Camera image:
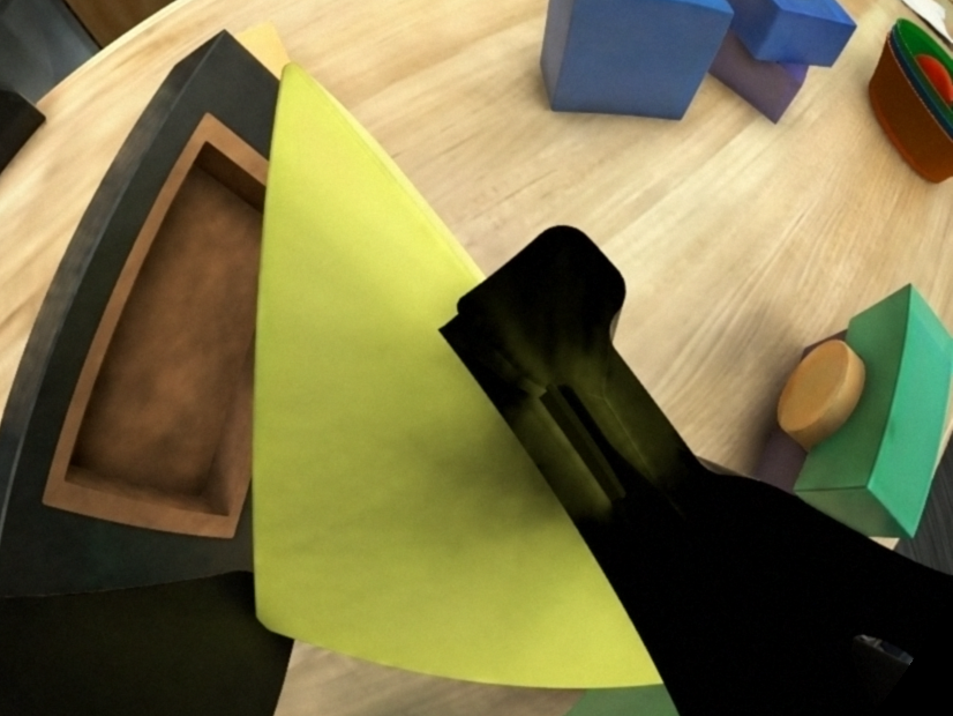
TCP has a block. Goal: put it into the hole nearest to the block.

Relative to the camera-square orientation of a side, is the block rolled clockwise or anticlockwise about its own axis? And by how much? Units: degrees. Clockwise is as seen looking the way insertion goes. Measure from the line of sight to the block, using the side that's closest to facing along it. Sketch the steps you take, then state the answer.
Across its leading end, its midline runs from (302, 553) to (337, 110)
Square to the camera, that would run from (279, 582) to (356, 137)
So it's rolled about 17° anticlockwise
Final answer: anticlockwise, 17°

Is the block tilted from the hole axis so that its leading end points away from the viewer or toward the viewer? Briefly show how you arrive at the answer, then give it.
If it were straight, the block would be seen about 45° from end-on
It's seen about 71° from end-on
Its rear end leans 71 - 45 = 26° away from the viewer, so its leading end points toward the viewer
Final answer: toward

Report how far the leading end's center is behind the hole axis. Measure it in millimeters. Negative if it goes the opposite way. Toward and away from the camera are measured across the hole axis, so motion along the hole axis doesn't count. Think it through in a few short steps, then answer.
Leading end at (315, 359), hole at (209, 340)
Gap along the axis ≈ 36.1 mm
Pushed straight in, it lands at (195, 334)
Its miss has a component of 14.4 px toward the viewer
Scale that way ≈ 4.05 px/mm
Offset = 14.4 / 4.05 = 3.6 mm
Final answer: -3.6

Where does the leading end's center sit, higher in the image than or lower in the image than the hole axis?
higher

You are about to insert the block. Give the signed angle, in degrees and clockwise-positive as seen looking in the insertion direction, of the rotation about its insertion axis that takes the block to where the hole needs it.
+28°
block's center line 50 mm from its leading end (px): (652, 404)
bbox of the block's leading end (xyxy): [253, 59, 370, 627]
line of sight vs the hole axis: 31°
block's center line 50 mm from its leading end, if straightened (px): (690, 414)
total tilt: 27°
